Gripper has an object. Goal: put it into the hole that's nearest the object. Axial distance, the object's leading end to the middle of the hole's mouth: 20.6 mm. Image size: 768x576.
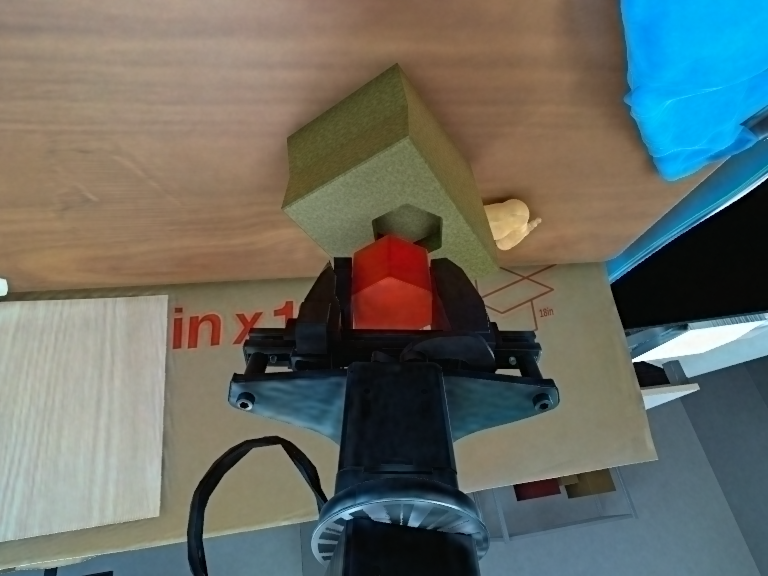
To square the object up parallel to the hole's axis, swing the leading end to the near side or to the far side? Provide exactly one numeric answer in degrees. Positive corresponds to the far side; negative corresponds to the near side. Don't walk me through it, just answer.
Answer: -6
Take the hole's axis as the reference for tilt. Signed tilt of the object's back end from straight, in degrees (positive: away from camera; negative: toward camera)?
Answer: -6°
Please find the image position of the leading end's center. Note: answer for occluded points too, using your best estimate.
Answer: [391, 266]
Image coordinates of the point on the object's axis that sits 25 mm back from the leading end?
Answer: [392, 308]
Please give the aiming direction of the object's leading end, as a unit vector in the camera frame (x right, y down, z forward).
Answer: [0.00, -0.68, 0.74]
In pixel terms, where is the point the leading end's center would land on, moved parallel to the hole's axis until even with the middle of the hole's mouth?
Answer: [391, 234]
